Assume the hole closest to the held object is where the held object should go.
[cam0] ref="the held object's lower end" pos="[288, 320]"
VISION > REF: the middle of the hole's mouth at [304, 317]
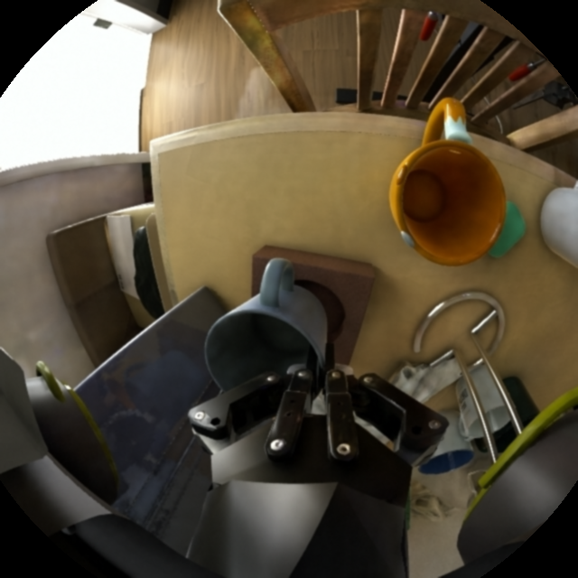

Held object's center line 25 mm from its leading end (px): [282, 331]
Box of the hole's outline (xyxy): [265, 279, 345, 348]
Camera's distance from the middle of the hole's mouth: 25.0 cm
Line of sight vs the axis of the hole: 34°
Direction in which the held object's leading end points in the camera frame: [0.22, -0.26, 0.94]
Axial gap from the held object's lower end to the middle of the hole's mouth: 11.7 mm
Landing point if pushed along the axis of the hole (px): [291, 314]
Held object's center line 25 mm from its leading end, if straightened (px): [281, 335]

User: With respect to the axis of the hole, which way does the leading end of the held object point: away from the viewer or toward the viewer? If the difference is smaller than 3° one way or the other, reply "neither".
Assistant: Away

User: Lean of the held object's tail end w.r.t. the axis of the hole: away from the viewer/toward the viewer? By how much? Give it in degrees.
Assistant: 10° toward
